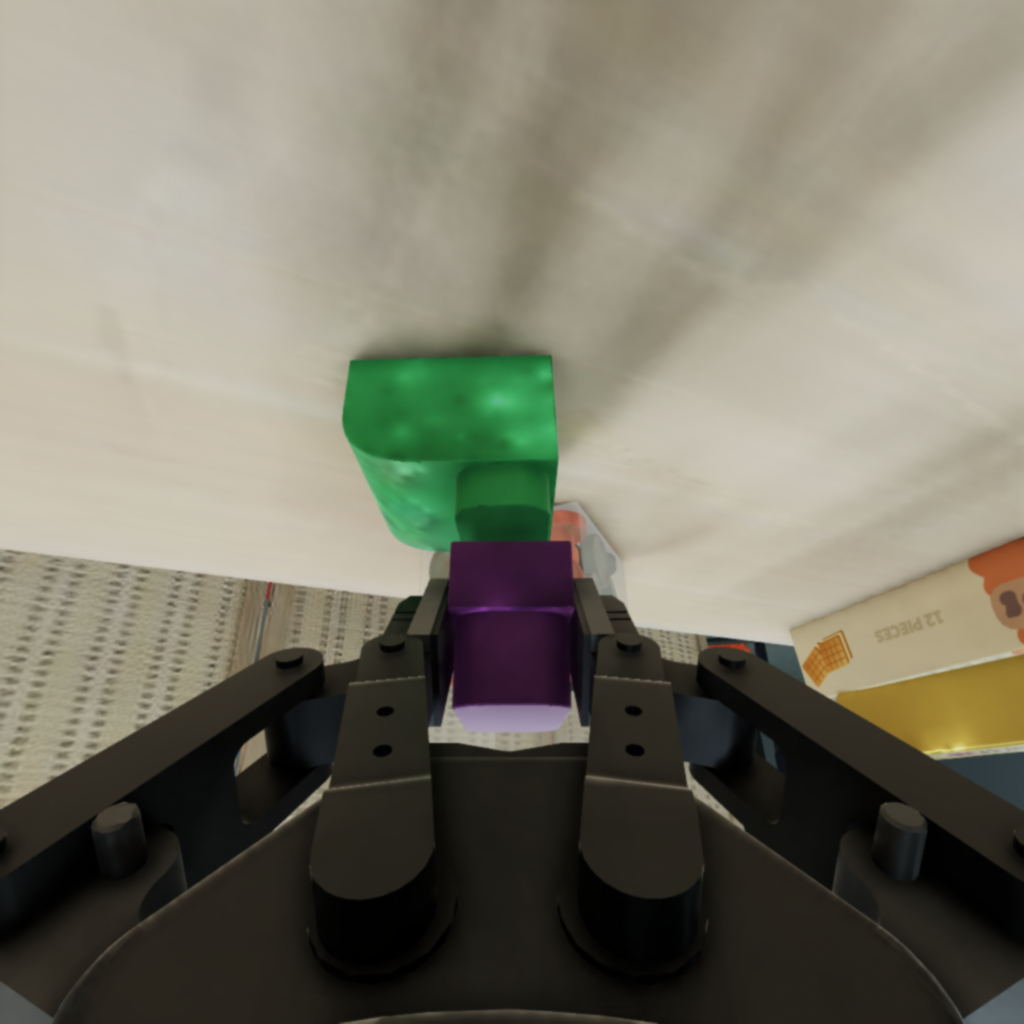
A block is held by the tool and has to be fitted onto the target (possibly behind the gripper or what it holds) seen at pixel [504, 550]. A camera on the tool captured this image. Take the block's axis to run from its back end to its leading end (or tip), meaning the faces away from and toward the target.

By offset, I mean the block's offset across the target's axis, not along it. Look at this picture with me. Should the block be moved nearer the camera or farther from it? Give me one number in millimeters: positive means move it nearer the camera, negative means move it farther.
-3.0 mm

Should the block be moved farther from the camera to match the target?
Yes

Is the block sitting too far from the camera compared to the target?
No

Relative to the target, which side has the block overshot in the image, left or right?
Right

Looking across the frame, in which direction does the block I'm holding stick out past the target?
To the right.

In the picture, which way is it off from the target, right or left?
right
